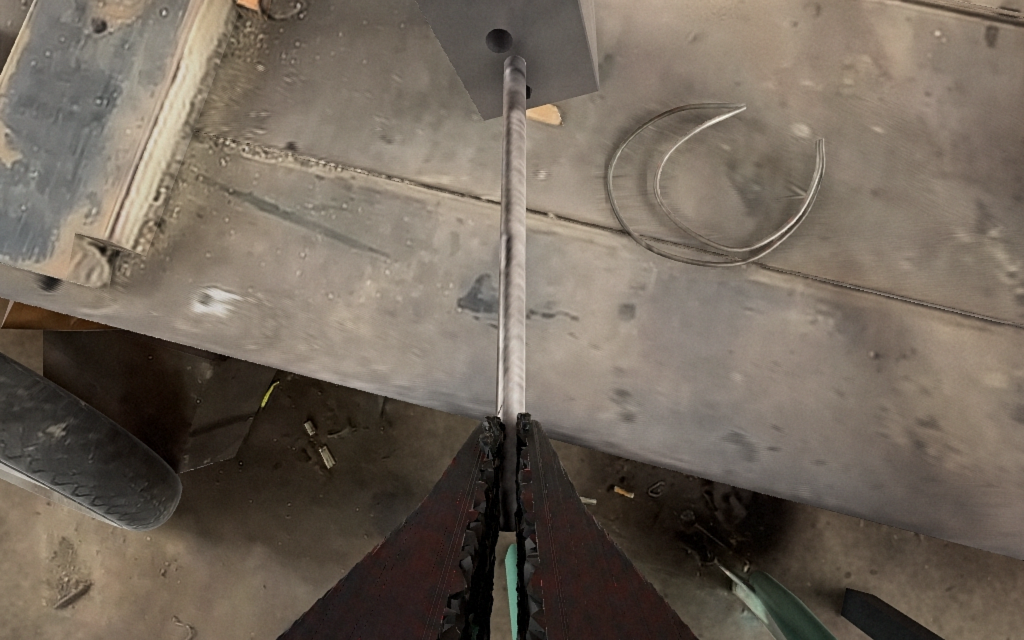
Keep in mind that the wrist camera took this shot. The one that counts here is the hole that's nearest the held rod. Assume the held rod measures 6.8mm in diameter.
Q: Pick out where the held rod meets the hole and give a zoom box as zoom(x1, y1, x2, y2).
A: zoom(440, 20, 580, 160)
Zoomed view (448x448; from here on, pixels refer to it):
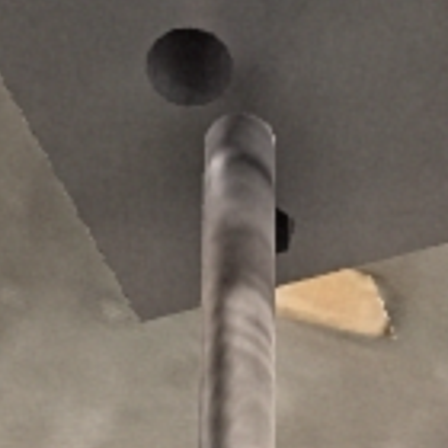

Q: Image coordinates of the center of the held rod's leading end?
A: (240, 143)

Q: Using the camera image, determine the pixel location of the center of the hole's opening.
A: (189, 68)

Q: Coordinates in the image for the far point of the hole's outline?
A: (189, 107)

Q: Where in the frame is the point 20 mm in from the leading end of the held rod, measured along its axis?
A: (237, 308)

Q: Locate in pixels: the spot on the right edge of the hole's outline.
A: (234, 69)

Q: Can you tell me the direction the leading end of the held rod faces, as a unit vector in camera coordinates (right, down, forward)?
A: [0.01, -0.94, 0.34]

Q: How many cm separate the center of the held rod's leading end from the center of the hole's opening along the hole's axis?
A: 0.39 cm

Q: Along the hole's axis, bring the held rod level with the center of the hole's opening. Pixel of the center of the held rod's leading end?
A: (240, 112)

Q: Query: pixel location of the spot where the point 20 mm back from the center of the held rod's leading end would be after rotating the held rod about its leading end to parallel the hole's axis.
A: (237, 312)

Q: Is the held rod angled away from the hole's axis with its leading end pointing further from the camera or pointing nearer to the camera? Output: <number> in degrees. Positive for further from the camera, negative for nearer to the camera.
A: +1

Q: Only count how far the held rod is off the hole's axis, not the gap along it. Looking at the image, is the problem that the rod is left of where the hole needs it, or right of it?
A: It's right of it.

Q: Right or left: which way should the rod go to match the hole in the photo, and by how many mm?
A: Left, 4.9 mm

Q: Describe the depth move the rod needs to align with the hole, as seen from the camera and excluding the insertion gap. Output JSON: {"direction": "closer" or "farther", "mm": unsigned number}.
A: {"direction": "closer", "mm": 4.6}
